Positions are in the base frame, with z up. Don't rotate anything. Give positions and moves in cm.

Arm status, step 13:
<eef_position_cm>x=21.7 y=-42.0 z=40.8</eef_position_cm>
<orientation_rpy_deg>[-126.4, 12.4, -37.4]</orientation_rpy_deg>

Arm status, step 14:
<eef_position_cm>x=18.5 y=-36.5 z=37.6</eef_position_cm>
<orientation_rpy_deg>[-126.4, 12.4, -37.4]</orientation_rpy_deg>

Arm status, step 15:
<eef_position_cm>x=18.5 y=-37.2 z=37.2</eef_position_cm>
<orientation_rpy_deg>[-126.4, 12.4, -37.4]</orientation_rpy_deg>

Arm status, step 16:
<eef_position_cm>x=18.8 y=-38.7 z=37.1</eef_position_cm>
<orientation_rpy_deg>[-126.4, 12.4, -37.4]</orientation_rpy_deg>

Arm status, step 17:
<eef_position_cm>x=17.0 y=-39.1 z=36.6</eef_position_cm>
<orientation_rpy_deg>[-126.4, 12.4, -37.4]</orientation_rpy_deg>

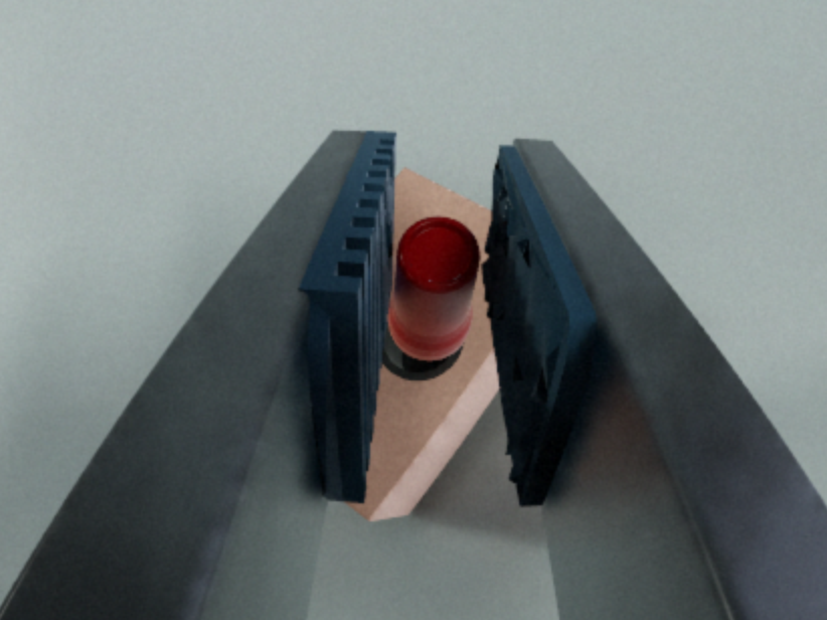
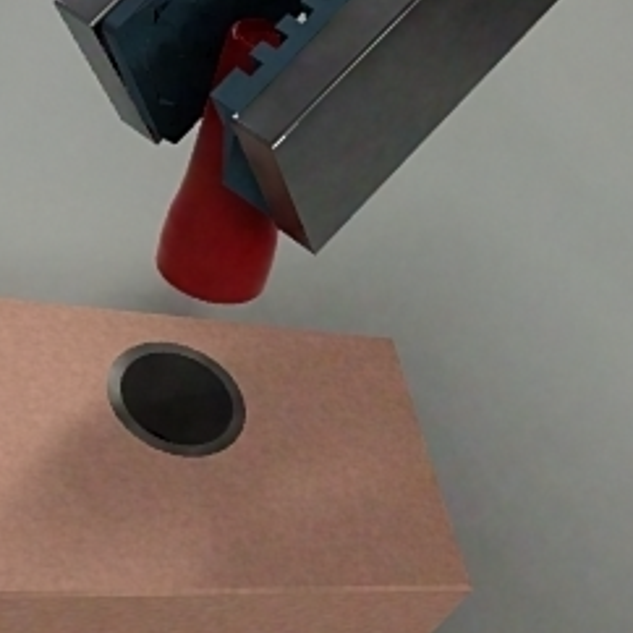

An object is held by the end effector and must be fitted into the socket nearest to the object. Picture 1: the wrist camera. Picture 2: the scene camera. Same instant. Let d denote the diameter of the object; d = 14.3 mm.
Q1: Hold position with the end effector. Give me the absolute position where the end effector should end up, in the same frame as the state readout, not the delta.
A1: x=17.0 y=-39.1 z=36.6

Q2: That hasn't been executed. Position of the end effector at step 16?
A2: x=18.8 y=-38.7 z=37.1
